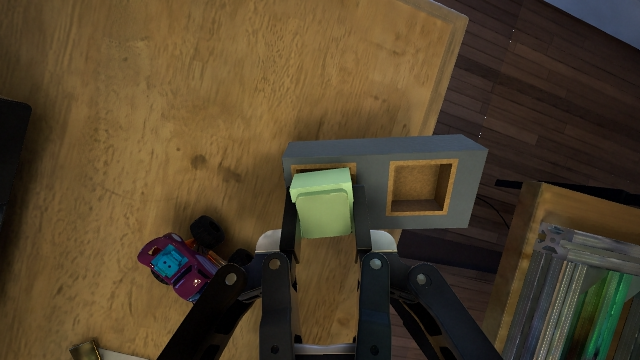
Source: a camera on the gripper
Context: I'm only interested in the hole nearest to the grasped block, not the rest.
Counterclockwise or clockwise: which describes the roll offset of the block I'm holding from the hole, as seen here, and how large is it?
Counterclockwise, 5°.

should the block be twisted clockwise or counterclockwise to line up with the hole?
clockwise

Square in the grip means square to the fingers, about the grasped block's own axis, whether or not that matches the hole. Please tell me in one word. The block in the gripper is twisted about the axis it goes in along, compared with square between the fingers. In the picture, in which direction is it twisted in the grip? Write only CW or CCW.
CCW

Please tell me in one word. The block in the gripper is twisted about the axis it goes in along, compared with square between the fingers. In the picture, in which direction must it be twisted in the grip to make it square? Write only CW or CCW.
CW
